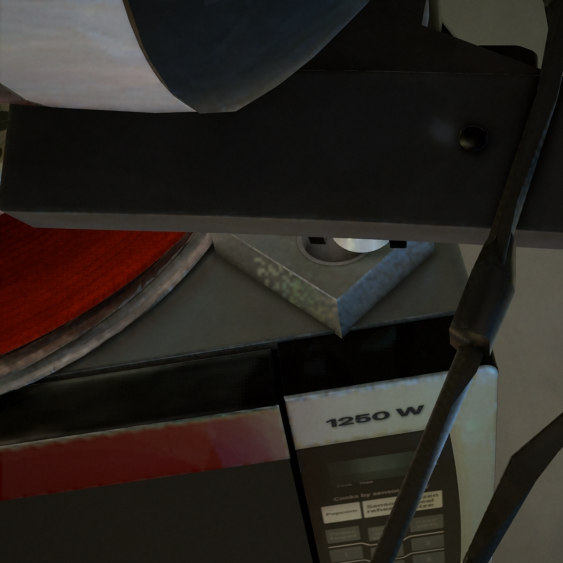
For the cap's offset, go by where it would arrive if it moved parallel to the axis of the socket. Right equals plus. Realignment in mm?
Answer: -12.0 mm
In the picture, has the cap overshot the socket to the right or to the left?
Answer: It has overshot to the right.
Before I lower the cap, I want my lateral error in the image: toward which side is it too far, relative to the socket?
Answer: The right.
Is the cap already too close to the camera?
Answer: Yes
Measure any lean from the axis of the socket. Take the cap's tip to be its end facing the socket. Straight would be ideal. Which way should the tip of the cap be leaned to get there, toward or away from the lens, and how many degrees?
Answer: Toward the lens, 15°
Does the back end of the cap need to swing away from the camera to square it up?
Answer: Yes
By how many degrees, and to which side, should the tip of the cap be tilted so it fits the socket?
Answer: 3° to the left
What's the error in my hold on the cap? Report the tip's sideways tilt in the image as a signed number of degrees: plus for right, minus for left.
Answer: 3°
